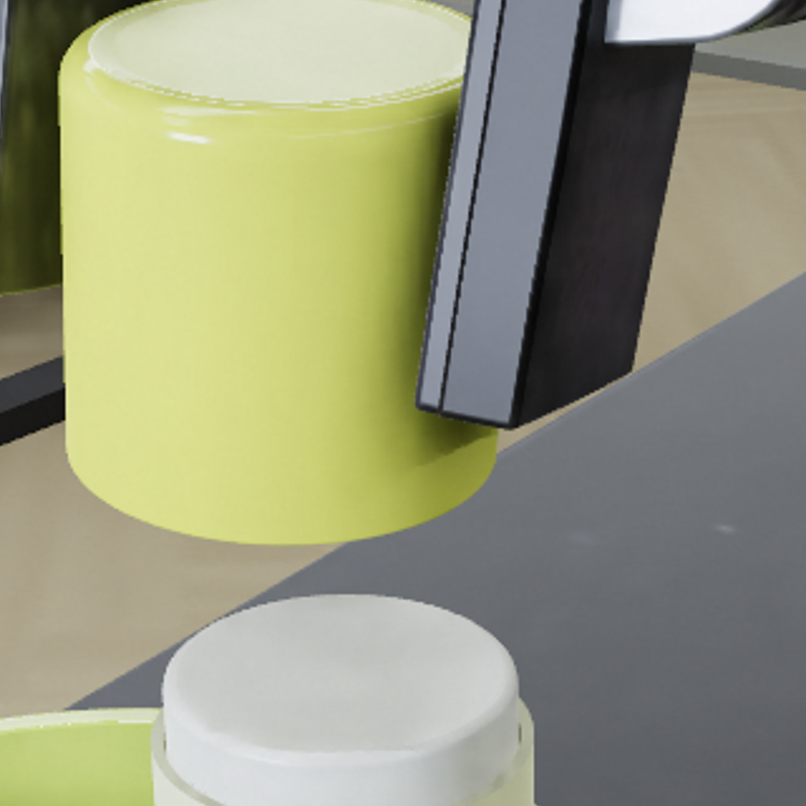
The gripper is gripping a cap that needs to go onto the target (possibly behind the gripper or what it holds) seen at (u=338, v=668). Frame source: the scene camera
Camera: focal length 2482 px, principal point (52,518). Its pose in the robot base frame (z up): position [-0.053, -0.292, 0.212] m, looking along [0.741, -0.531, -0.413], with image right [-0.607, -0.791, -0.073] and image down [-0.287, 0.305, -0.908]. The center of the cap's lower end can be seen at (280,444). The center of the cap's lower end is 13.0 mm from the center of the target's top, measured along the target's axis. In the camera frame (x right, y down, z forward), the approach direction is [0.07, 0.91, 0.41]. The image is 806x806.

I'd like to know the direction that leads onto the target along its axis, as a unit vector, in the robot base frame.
[0.00, 0.00, -1.00]
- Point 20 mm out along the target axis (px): (330,403)
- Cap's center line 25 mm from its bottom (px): (286,110)
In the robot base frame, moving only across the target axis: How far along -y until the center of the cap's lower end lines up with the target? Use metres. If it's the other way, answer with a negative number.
-0.0041
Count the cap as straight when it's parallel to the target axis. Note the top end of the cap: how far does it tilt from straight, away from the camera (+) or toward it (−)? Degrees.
-3.5°
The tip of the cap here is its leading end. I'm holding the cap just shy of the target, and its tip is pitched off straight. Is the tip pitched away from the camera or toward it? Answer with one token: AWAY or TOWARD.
AWAY
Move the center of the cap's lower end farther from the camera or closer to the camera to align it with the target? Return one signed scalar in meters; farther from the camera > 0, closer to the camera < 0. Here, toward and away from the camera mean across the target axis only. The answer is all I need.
-0.0100
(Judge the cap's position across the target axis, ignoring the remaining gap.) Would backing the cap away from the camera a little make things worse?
Yes
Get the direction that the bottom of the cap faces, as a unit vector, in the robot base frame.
[0.08, 0.00, -1.00]
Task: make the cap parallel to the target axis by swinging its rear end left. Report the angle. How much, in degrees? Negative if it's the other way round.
2.9
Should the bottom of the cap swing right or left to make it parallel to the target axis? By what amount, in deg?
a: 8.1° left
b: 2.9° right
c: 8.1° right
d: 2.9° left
b
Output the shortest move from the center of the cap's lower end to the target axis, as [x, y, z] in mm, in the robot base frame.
[-9.9, 4.1, 0.0]
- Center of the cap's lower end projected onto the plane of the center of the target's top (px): (286,605)
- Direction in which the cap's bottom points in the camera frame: [0.03, 0.88, 0.47]
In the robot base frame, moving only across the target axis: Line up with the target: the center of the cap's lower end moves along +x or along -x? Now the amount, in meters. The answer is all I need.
-x, 0.0099 m
